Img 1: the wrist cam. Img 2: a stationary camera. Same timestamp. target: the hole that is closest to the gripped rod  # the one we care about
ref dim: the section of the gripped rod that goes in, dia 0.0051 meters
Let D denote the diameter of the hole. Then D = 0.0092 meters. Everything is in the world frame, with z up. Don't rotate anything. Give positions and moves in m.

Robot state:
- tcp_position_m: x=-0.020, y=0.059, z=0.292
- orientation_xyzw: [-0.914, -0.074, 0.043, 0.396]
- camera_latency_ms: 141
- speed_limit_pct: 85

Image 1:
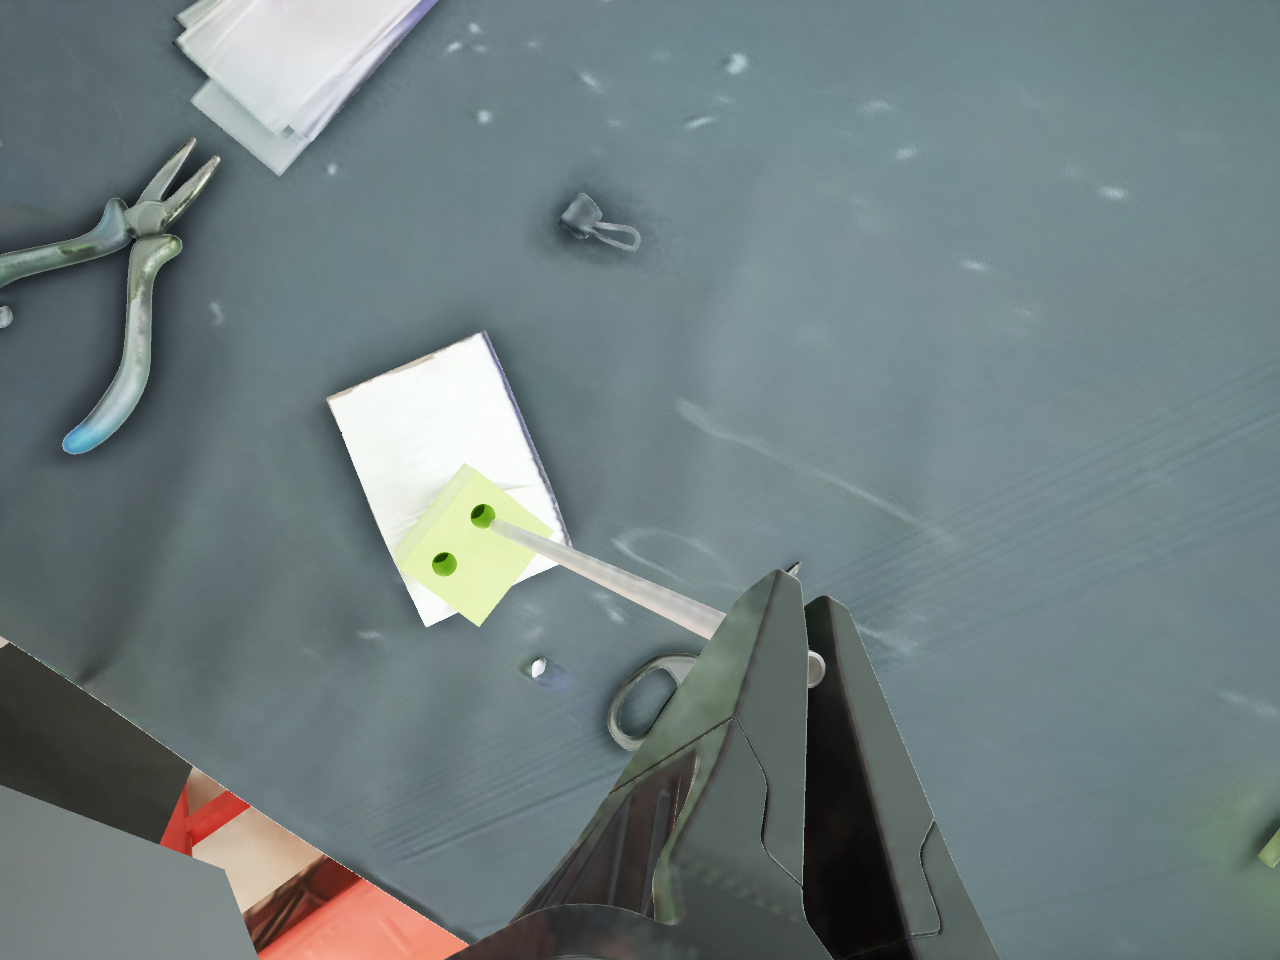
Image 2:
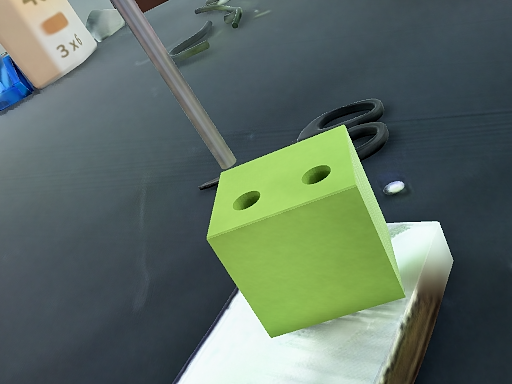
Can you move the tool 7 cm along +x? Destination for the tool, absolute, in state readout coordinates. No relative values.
x=0.050, y=0.059, z=0.292
